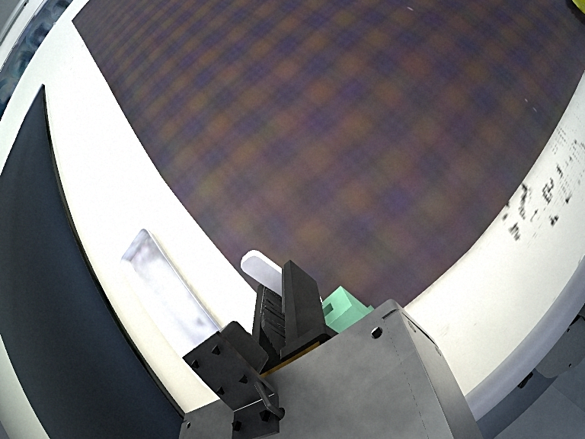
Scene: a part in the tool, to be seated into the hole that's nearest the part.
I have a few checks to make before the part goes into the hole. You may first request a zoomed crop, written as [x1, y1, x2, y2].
[260, 250, 360, 350]
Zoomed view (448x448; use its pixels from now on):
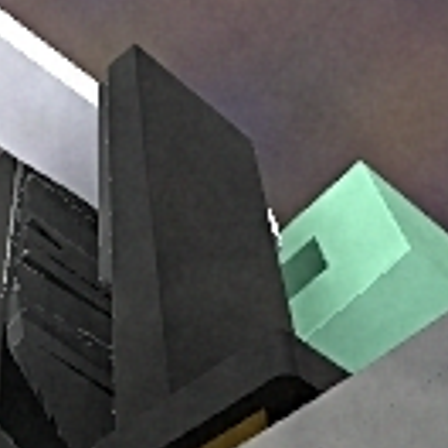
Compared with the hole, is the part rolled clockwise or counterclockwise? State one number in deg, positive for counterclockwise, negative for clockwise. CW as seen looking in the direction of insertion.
-7
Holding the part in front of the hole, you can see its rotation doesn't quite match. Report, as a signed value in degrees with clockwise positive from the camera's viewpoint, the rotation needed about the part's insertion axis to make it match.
-7 degrees
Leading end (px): (256, 259)
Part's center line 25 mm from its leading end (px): (162, 194)
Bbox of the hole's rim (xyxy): [242, 236, 328, 329]
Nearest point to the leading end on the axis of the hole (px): (255, 261)
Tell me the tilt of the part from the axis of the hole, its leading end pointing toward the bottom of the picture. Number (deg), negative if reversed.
-1
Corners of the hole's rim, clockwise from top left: (242, 298), (314, 236), (328, 266), (254, 329)
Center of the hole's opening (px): (284, 282)
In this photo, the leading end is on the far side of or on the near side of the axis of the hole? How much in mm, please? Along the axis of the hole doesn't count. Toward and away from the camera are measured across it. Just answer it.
0.1 mm to the far side
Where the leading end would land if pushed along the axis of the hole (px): (286, 280)
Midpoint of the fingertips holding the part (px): (121, 157)
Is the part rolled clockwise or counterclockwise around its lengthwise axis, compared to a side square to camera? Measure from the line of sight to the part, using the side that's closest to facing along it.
Clockwise
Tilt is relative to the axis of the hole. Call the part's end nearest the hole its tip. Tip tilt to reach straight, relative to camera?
2° toward the camera.
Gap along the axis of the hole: 8.4 mm
